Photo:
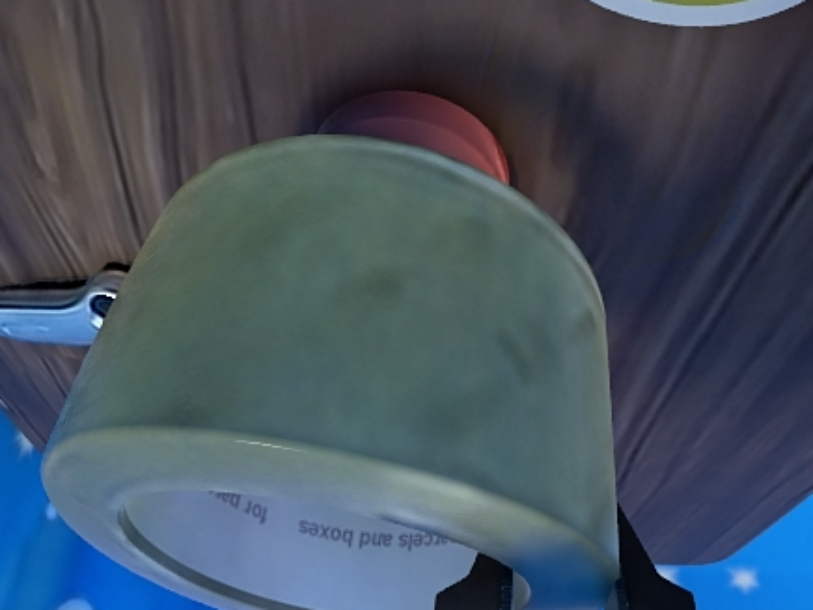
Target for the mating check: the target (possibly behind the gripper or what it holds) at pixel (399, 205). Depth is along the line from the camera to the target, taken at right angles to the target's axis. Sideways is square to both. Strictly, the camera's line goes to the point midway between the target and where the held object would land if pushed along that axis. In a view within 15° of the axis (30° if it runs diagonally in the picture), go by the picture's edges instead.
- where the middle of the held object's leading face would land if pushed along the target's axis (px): [408, 177]
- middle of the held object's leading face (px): [368, 329]
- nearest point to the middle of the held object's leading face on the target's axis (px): [361, 355]
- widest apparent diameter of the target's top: 208 px
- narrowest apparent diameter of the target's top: 153 px
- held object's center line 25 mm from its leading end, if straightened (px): [348, 416]

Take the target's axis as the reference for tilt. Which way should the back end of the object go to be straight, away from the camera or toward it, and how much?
Away from the camera, 2 degrees.

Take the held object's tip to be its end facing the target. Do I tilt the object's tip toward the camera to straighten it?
Yes.

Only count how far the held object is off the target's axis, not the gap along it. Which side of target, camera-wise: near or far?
Near.

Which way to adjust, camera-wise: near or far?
Far.
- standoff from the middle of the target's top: 58.8 mm
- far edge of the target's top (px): [381, 272]
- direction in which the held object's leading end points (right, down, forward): [0.01, -0.77, 0.64]

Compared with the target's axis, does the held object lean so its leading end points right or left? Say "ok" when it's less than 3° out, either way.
ok

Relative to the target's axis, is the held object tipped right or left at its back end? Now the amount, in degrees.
0°
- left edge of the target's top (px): [298, 179]
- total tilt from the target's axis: 2°
